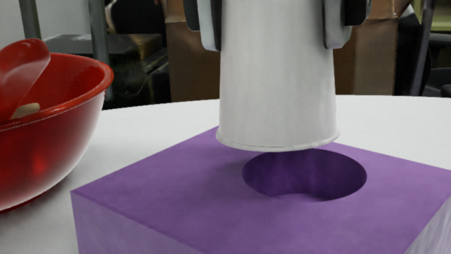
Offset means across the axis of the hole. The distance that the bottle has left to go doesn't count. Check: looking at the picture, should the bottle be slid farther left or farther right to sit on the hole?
Farther right
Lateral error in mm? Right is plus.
-10.0 mm
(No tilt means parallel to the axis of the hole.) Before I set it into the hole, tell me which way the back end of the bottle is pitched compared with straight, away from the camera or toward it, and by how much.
Away from the camera by 6°
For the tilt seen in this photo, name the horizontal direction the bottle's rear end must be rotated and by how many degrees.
Right, 2°
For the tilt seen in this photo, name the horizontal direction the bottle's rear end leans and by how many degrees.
Left, 2°
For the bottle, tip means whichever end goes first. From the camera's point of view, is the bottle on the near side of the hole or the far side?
The near side.
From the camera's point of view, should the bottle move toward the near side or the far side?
Toward the far side.
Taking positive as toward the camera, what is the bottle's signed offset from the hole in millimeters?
+2.0 mm
